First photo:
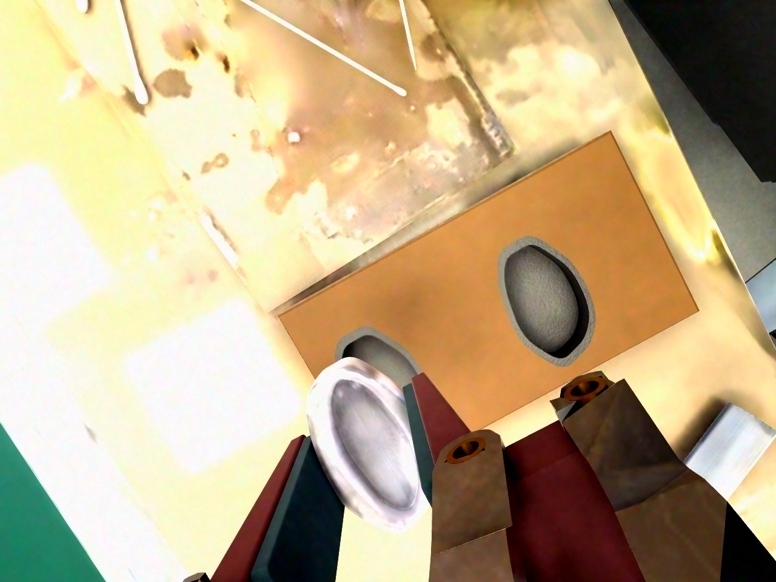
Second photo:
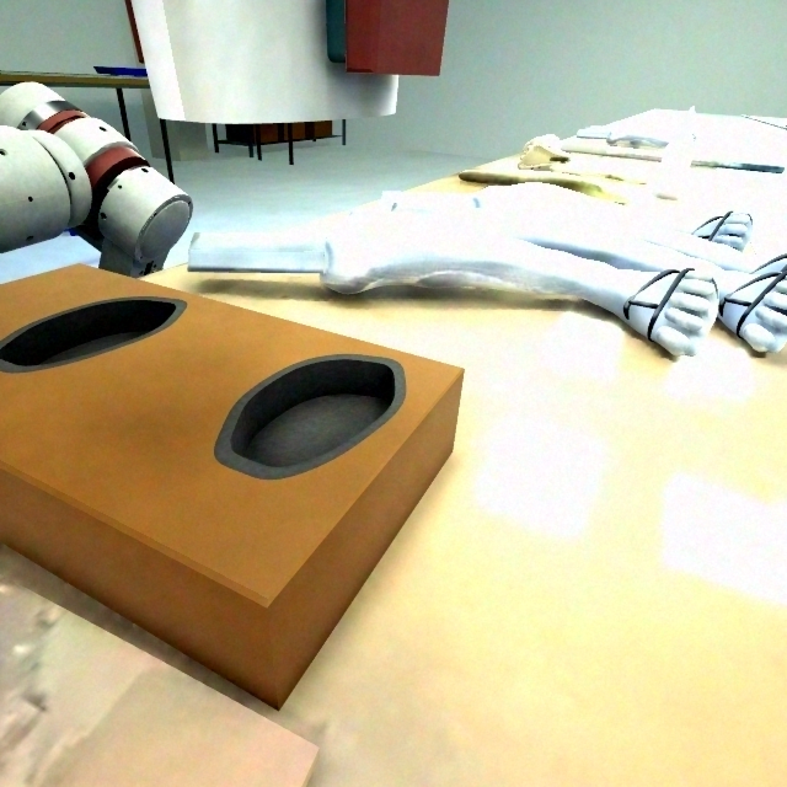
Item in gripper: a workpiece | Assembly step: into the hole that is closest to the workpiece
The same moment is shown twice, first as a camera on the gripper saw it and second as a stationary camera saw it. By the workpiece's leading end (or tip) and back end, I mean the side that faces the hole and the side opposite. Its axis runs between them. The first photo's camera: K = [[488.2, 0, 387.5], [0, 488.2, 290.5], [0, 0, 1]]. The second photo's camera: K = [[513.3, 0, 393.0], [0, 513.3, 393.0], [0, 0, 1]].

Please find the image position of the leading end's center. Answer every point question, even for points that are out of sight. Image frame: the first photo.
(374, 431)

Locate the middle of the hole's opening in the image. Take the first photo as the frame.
(385, 390)

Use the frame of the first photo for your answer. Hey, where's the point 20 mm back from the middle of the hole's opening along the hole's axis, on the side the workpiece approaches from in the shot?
(386, 406)

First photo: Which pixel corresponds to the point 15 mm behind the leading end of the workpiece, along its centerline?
(374, 452)

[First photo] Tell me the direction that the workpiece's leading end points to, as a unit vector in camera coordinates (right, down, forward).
[-0.02, -0.06, 1.00]

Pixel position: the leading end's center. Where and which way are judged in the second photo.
(293, 111)

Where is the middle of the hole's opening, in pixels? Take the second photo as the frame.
(319, 402)

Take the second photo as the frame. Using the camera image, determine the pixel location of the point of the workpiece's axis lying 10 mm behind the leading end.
(288, 35)

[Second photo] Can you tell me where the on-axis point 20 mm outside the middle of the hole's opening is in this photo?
(317, 322)

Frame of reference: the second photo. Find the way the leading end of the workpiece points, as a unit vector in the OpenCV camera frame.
[-0.03, 0.84, 0.53]

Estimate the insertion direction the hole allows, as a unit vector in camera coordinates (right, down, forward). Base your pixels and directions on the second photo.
[-0.06, 0.85, 0.52]

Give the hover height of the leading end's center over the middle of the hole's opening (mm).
59.2 mm

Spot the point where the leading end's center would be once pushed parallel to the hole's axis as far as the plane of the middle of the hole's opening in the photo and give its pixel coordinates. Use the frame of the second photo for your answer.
(305, 417)

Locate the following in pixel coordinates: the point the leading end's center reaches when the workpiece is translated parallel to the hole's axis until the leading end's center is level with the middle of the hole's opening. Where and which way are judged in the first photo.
(375, 377)

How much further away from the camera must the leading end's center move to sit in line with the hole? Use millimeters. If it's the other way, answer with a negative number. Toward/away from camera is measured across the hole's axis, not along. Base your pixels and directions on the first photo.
5.6

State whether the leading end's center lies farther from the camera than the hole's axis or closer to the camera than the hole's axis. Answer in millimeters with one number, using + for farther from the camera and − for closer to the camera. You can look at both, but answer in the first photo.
-5.6

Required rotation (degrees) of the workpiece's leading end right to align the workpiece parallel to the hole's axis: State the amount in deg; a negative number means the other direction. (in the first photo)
0

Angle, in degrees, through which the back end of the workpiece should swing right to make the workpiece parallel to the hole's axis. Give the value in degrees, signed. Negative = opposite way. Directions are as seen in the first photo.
0

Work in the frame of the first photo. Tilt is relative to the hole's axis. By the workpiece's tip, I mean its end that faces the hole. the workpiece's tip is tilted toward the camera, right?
no

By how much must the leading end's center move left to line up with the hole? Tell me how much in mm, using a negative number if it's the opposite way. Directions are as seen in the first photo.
-4.0

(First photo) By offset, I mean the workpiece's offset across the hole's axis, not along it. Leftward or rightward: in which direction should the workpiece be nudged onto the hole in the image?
Rightward

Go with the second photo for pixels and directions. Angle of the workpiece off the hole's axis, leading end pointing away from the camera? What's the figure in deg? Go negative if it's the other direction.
1

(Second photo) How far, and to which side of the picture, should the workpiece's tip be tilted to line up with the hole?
2° to the left

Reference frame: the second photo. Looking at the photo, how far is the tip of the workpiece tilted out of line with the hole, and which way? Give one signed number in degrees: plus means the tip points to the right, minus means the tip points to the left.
2°
